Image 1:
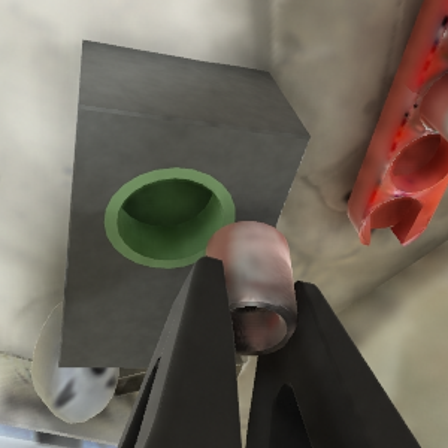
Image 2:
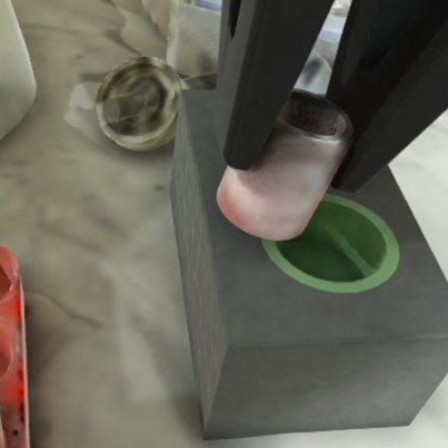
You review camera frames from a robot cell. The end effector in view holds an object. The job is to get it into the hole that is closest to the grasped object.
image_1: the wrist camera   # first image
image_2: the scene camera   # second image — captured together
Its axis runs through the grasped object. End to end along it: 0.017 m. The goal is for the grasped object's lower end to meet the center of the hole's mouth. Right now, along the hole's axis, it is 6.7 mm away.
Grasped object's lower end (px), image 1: (247, 252)
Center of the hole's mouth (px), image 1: (171, 221)
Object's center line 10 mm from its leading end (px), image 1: (249, 296)
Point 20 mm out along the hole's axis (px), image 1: (186, 308)
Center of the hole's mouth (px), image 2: (329, 238)
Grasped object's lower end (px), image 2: (262, 207)
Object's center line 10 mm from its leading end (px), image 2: (287, 153)
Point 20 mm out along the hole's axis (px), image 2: (368, 137)
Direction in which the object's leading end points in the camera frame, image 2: [-0.29, 0.72, 0.63]
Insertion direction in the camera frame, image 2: [-0.13, 0.69, 0.71]
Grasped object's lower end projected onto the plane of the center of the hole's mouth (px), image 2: (253, 239)
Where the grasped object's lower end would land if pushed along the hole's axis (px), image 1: (238, 227)
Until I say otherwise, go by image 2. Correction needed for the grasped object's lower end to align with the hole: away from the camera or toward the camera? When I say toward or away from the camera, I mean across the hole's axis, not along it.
Away
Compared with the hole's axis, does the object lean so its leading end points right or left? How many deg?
Left, 8 deg
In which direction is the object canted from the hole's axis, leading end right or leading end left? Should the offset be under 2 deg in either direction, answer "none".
Left
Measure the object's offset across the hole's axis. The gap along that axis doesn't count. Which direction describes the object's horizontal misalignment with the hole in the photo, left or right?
Left
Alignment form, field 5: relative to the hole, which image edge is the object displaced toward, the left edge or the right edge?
Left edge
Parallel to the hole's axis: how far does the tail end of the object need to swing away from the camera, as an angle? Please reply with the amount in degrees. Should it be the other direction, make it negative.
-7
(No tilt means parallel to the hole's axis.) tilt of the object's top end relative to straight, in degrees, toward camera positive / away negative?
-7°
